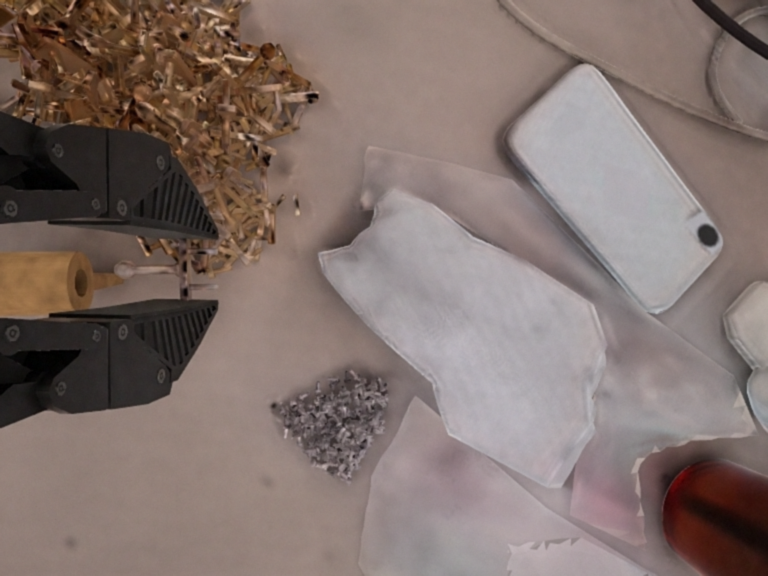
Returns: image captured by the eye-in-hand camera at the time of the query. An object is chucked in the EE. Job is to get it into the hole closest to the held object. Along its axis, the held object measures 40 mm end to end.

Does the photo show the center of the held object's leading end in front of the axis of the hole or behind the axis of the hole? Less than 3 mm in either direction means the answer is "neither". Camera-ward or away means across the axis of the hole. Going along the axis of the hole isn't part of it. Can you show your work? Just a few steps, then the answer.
Leading end at [115, 269], hole at [81, 283]
Gap along the axis ≈ 12.2 mm
Pushed straight in, it lands at [83, 270]
Its miss has a component of 2.3 px away from the viewer
Scale that way ≈ 1.09 px/mm
Offset = 2.3 / 1.09 = 2.1 mm
Answer: neither

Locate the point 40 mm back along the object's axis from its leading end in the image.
[217, 269]

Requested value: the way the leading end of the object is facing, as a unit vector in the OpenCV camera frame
[-0.99, 0.02, -0.17]

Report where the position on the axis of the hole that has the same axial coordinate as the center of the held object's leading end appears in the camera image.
[114, 282]
